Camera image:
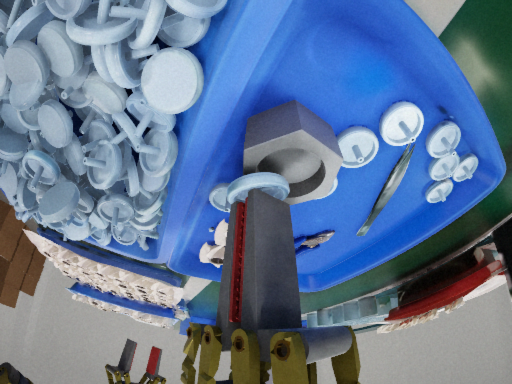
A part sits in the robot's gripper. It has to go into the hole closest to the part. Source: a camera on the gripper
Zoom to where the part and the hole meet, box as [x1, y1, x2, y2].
[150, 100, 380, 330]
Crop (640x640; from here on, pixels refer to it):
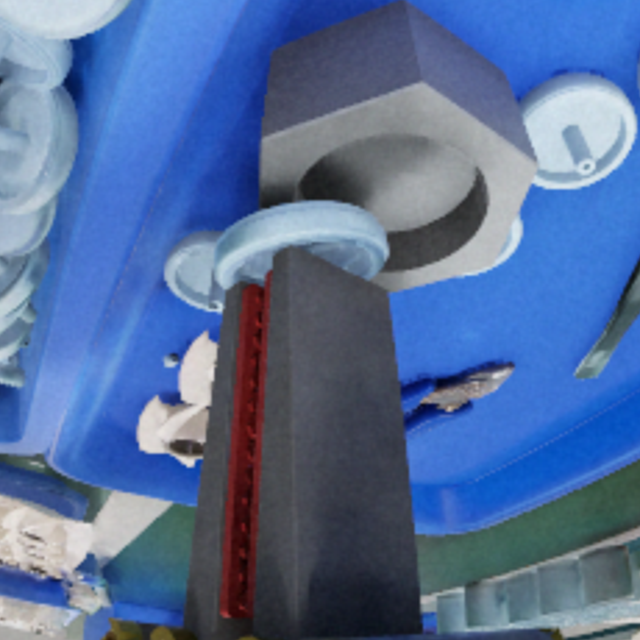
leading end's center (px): (298, 240)
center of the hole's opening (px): (391, 210)
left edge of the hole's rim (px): (292, 212)
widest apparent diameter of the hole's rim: 196 px
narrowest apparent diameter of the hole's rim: 137 px
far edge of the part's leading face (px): (300, 270)
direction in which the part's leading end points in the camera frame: [-0.13, -0.91, 0.39]
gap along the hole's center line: 5.4 mm
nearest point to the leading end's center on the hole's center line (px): (393, 231)
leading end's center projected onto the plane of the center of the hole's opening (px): (299, 219)

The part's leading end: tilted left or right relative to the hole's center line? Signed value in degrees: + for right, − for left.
-8.4

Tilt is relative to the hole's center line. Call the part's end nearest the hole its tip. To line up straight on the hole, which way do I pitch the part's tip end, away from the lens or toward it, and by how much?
Away from the lens, 17.3°

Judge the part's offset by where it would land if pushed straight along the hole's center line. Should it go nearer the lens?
Yes

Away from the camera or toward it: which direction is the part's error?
Away from the camera.
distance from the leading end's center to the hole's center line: 17.8 mm
